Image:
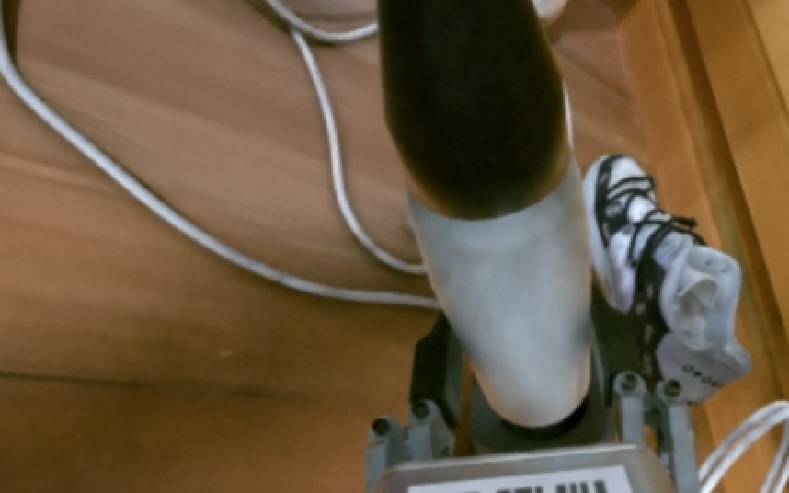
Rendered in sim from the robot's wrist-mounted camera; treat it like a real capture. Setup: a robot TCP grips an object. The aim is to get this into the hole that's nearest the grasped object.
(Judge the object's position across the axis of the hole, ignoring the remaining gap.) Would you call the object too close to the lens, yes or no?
Yes

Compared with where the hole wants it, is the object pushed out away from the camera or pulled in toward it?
Pulled in
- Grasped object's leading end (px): (536, 380)
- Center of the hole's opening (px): (540, 395)
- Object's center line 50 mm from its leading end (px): (524, 325)
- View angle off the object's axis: 28 degrees
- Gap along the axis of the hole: 29.3 mm
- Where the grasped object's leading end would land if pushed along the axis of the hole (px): (541, 403)
